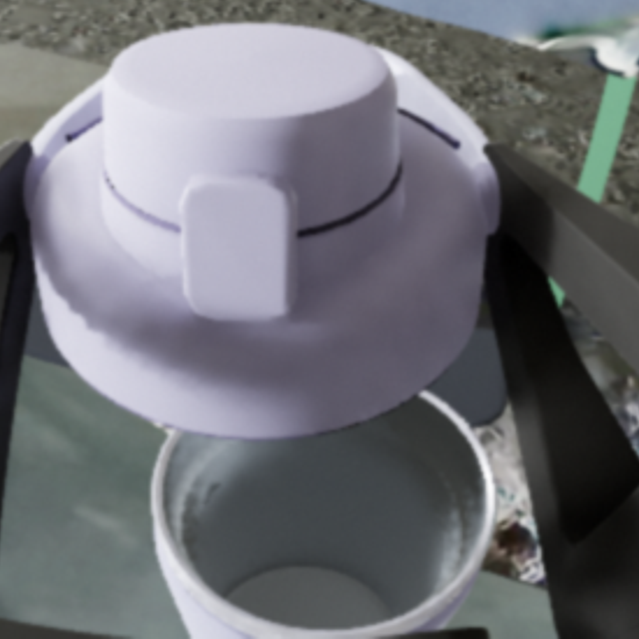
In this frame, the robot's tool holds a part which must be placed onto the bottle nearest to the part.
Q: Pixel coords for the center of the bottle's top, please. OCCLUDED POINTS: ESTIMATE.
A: [326, 487]

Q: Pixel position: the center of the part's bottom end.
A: [260, 285]

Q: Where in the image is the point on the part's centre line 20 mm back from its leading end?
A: [257, 183]

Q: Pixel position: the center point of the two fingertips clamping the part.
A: [257, 179]

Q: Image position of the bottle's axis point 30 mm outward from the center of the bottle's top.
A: [336, 410]

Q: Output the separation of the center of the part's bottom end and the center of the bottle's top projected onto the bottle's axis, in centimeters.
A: 4.14

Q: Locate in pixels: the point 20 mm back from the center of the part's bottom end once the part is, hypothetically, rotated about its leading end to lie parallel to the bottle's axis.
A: [260, 196]

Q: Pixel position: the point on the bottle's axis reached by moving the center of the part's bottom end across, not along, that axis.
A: [341, 371]

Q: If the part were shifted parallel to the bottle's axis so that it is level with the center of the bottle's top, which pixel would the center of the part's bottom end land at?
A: [262, 412]

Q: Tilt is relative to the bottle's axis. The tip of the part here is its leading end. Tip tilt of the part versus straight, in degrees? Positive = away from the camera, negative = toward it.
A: -10°

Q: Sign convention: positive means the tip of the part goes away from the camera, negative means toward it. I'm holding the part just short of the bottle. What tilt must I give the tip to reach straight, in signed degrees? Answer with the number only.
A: 10

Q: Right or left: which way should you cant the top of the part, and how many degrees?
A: Right, 2 degrees

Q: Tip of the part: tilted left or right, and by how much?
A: Right by 2°

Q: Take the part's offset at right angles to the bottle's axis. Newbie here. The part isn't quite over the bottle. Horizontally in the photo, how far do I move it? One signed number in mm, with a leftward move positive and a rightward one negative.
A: -12.9 mm

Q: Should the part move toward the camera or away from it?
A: toward

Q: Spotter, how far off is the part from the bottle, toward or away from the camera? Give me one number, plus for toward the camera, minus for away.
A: -17.3 mm

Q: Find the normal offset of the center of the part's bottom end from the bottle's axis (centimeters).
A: 2.16
